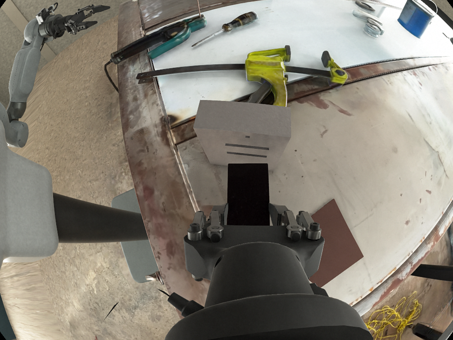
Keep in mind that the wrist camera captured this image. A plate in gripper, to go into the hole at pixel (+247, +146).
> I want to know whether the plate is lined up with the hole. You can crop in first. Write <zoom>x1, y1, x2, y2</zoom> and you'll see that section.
<zoom>200, 110, 320, 230</zoom>
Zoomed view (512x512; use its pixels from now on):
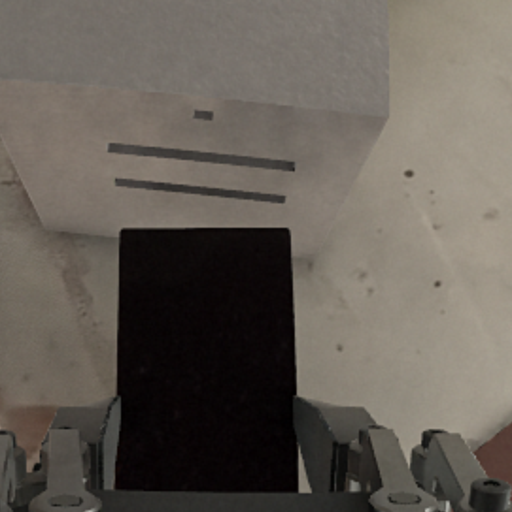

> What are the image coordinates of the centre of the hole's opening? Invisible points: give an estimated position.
[201, 156]

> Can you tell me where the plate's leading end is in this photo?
[205, 229]

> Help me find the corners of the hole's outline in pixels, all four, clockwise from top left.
[104, 142], [298, 162], [295, 171], [107, 152]

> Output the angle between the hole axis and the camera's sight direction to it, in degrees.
66 degrees

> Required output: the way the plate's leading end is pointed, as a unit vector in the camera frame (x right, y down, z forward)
[0.02, -0.95, 0.31]

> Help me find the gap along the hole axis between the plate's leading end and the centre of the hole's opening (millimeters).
16.4 mm

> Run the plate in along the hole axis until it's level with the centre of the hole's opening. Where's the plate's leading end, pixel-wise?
[210, 179]

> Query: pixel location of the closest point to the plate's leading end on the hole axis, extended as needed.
[195, 209]

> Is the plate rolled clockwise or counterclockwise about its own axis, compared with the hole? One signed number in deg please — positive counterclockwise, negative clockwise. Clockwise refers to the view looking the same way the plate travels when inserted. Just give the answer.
0

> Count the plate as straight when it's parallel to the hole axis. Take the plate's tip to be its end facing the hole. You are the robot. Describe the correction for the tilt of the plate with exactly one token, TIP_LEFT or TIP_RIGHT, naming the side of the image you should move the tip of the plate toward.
TIP_RIGHT

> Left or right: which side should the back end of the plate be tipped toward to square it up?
Left

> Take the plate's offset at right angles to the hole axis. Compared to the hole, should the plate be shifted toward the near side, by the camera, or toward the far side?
Toward the near side, 16.3 mm.

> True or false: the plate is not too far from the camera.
False

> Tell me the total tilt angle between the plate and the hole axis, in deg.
7 degrees
